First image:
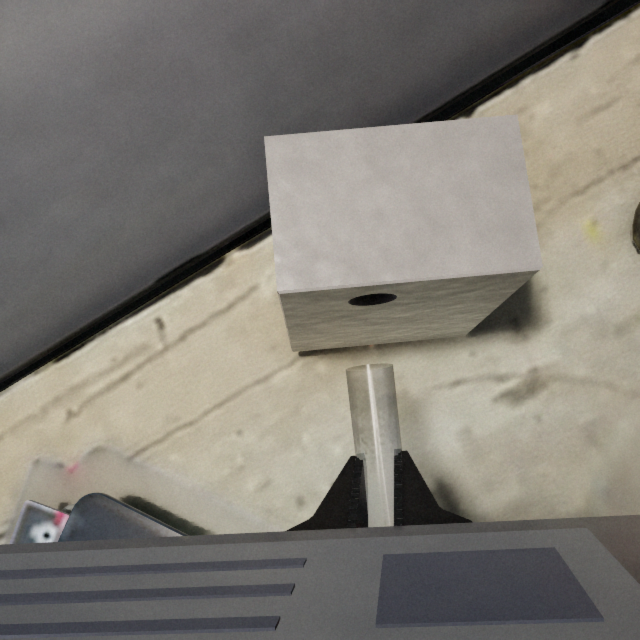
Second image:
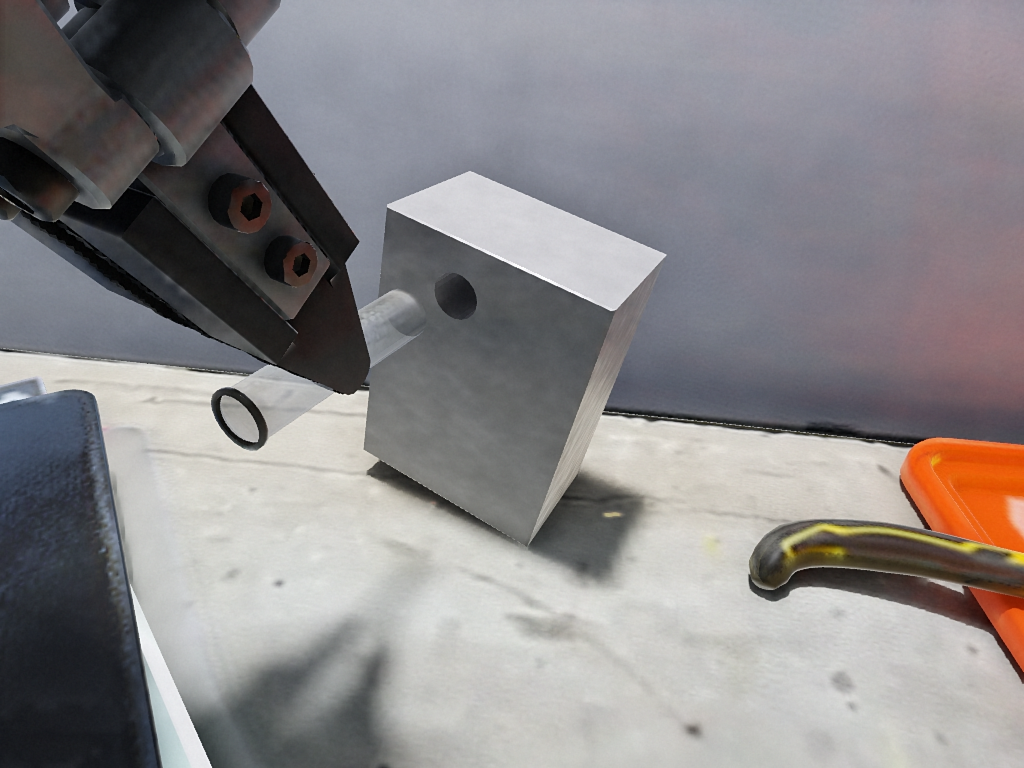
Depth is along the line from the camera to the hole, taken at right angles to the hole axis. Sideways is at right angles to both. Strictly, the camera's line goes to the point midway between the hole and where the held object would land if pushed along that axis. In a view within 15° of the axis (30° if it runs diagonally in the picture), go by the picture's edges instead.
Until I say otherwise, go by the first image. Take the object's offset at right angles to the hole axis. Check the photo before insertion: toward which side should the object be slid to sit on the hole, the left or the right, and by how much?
The right, 2.5 mm

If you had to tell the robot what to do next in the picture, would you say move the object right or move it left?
I'd say move it right.

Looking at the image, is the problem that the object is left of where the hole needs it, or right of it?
It's left of it.

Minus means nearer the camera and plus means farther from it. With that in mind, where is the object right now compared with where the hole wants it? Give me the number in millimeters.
-1.6 mm
